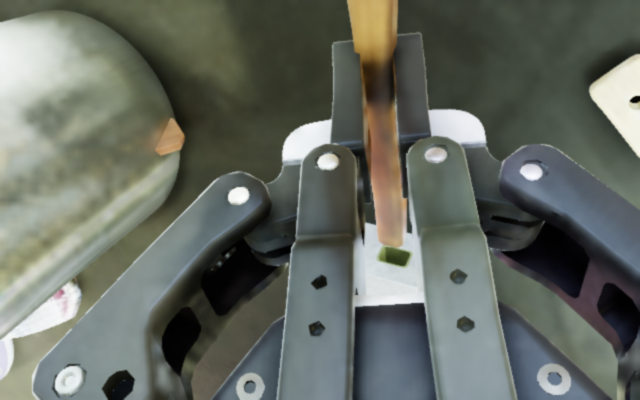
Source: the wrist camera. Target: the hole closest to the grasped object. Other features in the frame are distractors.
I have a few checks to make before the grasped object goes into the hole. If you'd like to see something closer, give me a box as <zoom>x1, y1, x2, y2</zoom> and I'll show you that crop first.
<zoom>350, 180, 480, 310</zoom>
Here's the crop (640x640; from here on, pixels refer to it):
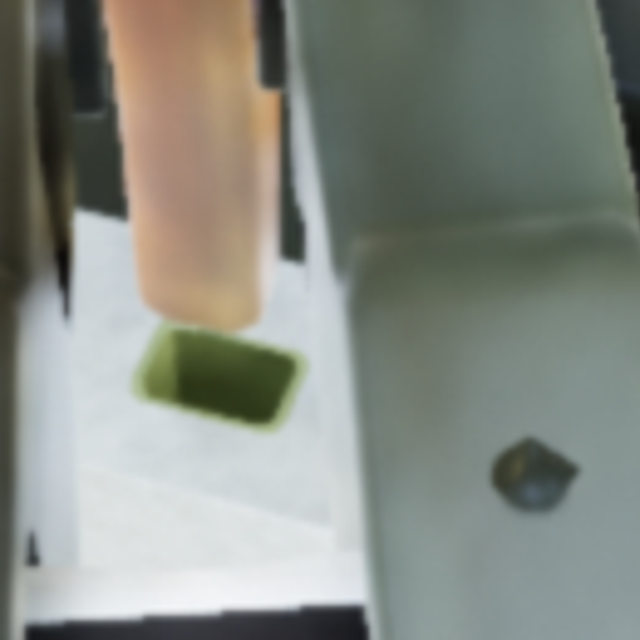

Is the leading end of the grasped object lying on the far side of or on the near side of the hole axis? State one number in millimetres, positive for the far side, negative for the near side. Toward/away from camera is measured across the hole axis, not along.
0.3

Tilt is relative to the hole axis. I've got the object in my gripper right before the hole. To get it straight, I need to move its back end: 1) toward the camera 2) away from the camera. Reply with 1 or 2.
2

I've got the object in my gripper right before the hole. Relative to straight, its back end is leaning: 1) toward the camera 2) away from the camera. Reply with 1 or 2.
1

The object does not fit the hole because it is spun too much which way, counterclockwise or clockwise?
counterclockwise

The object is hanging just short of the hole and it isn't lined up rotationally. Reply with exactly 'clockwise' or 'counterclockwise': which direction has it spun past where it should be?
counterclockwise
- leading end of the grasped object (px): (209,300)
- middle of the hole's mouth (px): (219,376)
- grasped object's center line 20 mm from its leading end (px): (202,211)
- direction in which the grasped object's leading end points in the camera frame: [0.13, 0.43, 0.90]
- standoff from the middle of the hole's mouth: 12.1 mm
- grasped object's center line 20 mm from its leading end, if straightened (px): (197,168)
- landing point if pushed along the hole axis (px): (215,373)
